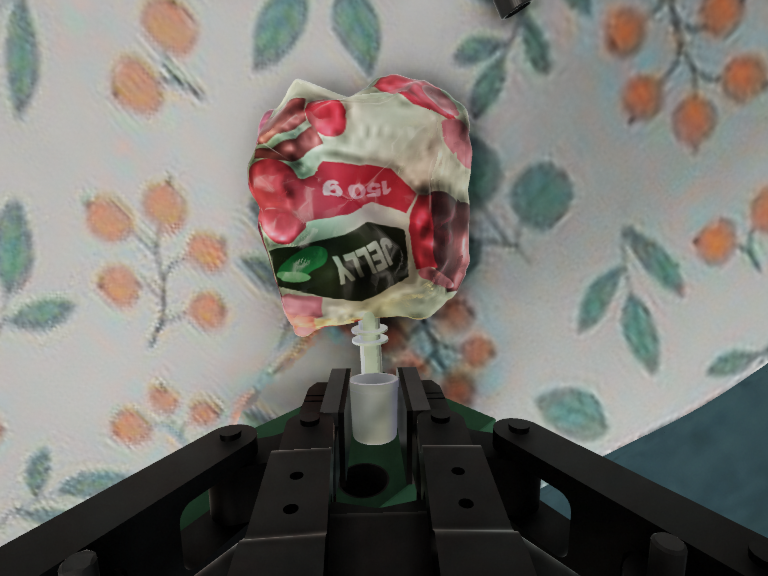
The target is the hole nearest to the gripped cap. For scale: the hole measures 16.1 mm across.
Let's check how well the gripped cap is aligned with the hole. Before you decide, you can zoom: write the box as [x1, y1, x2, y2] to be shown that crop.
[290, 350, 460, 520]
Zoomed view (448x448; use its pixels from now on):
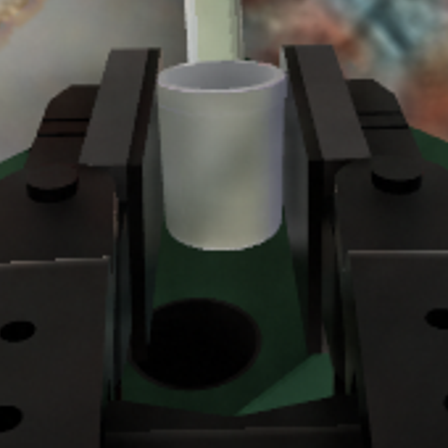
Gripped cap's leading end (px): [224, 232]
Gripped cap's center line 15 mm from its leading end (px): [221, 114]
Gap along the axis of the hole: 15 mm
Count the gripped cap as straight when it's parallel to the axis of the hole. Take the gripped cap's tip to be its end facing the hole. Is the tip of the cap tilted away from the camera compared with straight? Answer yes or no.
no
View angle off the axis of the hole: 51.3°
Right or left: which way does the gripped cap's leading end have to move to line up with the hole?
Left
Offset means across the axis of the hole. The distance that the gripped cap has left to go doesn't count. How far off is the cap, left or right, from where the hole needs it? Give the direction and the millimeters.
4 mm right
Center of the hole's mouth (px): [194, 341]
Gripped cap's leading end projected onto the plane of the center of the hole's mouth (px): [227, 331]
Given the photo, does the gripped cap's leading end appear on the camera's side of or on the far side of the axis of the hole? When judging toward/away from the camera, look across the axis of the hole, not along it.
Far side
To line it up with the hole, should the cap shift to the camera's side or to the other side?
the camera's side
